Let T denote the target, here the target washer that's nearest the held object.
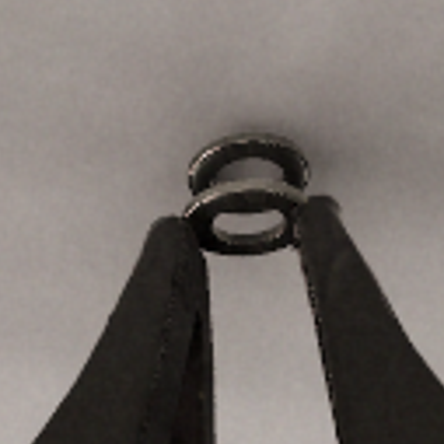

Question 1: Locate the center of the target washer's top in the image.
[249, 181]

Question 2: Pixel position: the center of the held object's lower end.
[247, 215]

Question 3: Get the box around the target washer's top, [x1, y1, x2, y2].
[187, 141, 311, 216]

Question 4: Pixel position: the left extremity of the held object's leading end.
[182, 221]

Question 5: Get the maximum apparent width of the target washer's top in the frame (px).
124

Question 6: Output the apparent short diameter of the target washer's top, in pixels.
74

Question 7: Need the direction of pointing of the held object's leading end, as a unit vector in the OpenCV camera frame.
[-0.09, -0.83, 0.56]

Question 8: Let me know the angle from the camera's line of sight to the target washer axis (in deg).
53

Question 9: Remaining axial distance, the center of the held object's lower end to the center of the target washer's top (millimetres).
8 mm

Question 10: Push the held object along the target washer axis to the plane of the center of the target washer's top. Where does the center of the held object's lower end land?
[243, 174]

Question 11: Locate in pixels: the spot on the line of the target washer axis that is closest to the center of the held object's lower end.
[253, 222]

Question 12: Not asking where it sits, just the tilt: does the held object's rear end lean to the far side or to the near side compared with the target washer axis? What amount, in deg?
3° to the far side

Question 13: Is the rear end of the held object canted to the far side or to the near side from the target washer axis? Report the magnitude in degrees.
3° to the far side

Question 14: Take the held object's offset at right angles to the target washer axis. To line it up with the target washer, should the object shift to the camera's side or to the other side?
the other side

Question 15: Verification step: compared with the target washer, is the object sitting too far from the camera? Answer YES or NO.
NO

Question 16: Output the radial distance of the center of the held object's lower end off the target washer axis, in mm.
2
